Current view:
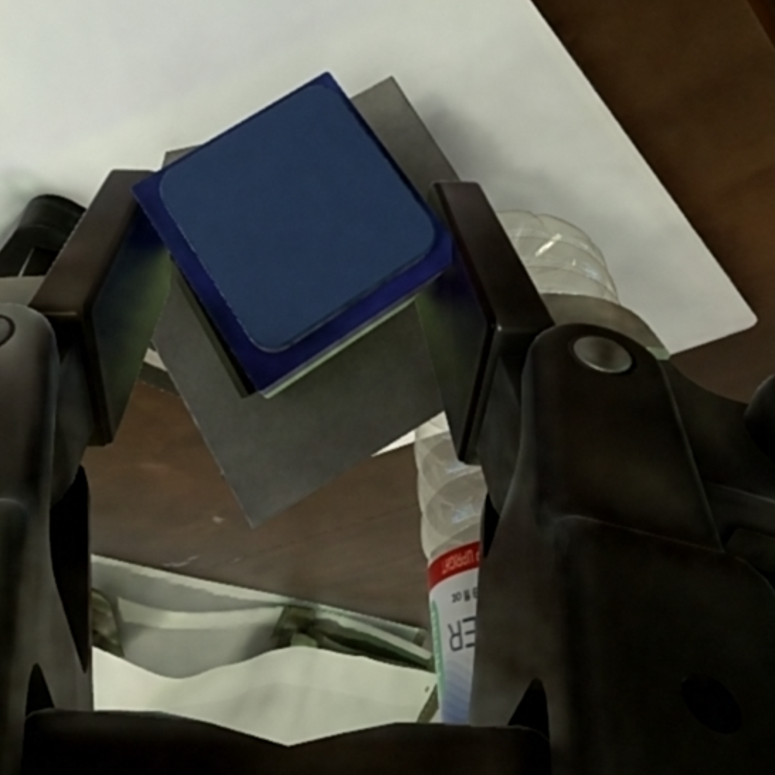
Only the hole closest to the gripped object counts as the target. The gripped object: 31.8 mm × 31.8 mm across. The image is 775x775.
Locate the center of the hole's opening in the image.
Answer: (275, 278)
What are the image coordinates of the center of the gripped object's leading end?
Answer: (292, 280)
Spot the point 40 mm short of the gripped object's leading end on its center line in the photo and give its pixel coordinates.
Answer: (295, 216)
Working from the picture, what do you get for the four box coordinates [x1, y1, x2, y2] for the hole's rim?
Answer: [157, 165, 394, 400]
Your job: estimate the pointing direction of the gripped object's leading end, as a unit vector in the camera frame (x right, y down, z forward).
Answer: [-0.01, 0.25, 0.97]
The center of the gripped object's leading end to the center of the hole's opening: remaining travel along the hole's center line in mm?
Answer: Can't tell exactly from nearly end-on: probably 0 to 10 mm. A side view would settle it.
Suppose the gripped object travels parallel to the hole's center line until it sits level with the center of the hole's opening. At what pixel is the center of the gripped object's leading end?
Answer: (292, 281)
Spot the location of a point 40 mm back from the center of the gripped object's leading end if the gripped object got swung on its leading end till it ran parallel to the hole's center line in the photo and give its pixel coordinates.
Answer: (296, 235)
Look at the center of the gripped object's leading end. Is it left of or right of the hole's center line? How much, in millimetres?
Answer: right, 3 mm
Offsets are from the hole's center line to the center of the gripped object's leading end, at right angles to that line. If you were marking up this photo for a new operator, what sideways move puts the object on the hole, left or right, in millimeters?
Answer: Left, 3 mm
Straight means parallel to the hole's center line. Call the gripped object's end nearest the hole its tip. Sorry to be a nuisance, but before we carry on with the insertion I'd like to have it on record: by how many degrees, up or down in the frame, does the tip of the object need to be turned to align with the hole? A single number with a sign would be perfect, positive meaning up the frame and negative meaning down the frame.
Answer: +4°
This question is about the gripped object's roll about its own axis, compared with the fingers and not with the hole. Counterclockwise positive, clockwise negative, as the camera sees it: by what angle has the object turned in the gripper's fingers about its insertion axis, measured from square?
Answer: 35°
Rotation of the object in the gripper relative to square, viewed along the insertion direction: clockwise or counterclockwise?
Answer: Counterclockwise
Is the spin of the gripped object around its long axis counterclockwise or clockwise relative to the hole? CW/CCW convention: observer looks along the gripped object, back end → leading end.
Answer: counterclockwise
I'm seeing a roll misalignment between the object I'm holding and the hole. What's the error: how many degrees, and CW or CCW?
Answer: 3° CCW
